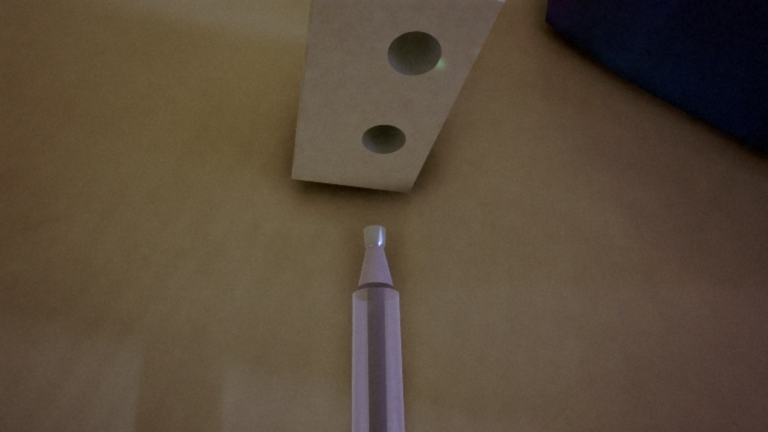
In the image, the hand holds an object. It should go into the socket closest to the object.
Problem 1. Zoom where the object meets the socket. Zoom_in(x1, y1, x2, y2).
zoom_in(170, 30, 550, 410)
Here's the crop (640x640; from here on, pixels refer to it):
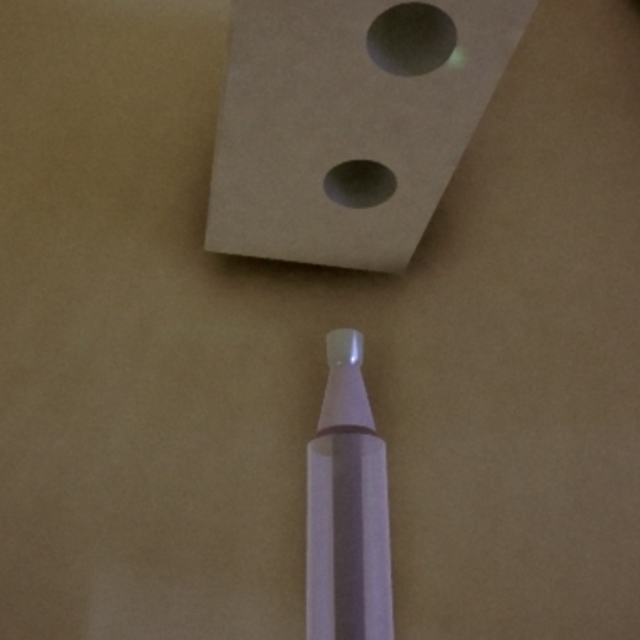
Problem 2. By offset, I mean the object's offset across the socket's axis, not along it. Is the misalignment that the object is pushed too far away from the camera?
No
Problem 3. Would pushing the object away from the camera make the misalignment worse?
No
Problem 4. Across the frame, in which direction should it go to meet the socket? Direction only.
right
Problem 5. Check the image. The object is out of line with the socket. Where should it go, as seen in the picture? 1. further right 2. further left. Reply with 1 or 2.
1
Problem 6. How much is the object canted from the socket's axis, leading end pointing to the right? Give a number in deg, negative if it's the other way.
0
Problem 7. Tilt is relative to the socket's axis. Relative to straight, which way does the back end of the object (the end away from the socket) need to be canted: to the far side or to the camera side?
Camera side
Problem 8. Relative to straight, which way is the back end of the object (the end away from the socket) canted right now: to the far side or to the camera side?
Far side
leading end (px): (344,336)
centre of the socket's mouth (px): (360,185)
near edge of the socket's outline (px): (359,159)
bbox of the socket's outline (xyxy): [322, 159, 396, 208]
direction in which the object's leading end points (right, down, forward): [-0.03, -0.88, 0.47]
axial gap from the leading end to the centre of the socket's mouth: 30 mm
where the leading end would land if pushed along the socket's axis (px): (343,174)
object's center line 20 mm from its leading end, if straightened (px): (345,472)
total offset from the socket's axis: 4 mm
